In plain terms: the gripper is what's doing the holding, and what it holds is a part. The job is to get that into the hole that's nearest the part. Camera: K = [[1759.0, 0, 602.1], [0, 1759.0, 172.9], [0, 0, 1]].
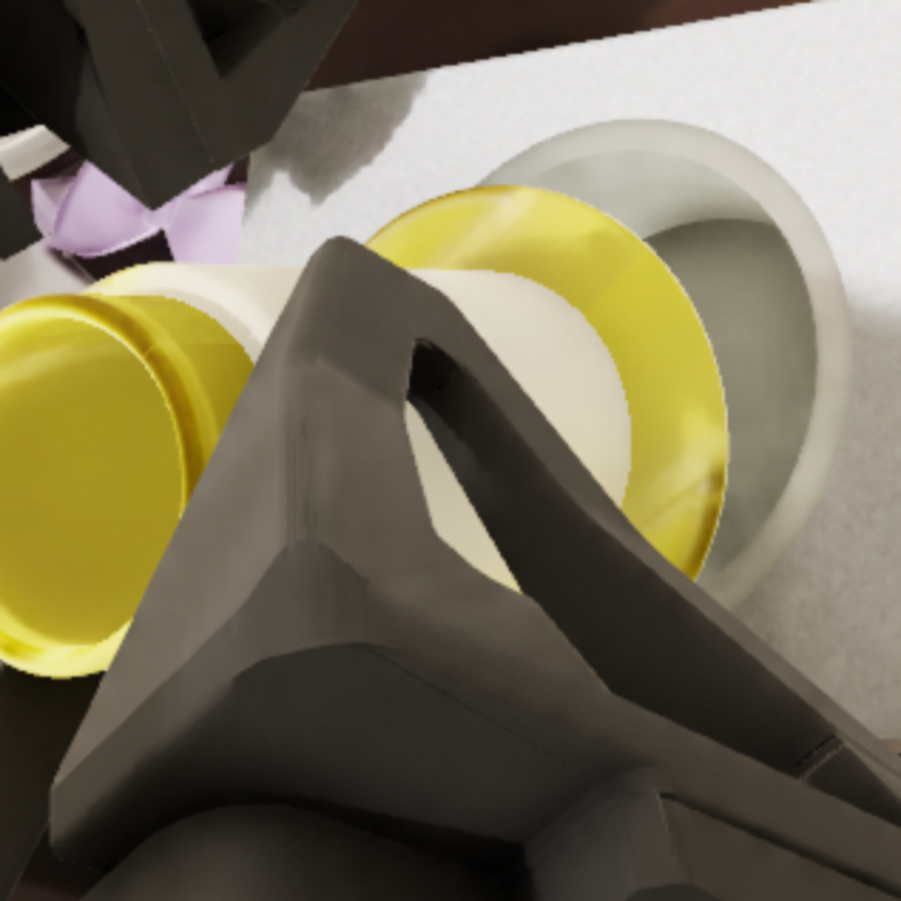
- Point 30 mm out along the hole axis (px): (453, 316)
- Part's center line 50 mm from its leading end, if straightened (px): (200, 327)
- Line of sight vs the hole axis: 33°
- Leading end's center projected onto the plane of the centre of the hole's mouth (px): (563, 460)
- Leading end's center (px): (499, 436)
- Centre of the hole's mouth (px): (592, 378)
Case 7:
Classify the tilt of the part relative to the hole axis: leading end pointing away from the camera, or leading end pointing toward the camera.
Away
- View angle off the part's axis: 31°
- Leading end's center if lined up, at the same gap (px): (530, 350)
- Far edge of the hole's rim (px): (416, 310)
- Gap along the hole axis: 14.3 mm
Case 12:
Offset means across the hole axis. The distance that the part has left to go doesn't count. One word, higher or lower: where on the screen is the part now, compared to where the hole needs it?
lower
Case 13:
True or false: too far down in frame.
True
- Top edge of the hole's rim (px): (681, 156)
